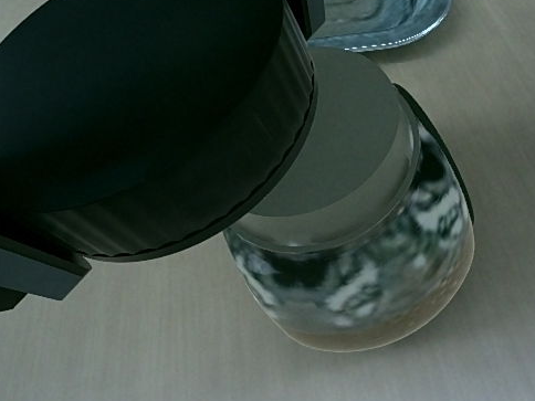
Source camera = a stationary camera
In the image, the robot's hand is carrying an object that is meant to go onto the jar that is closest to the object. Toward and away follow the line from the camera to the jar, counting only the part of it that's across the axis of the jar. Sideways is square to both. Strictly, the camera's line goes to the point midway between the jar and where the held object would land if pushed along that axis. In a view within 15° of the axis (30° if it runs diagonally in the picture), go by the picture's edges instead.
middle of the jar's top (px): [295, 121]
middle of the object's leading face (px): [173, 116]
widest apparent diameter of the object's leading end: 316 px
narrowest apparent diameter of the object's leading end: 206 px
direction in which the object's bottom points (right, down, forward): [0.24, 0.56, 0.79]
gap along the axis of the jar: 25.6 mm
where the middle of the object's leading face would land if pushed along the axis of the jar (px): [225, 177]

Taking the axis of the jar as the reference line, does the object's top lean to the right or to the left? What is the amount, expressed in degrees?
0 deg

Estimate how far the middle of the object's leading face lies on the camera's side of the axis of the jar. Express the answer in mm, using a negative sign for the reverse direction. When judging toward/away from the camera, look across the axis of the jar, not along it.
2.8
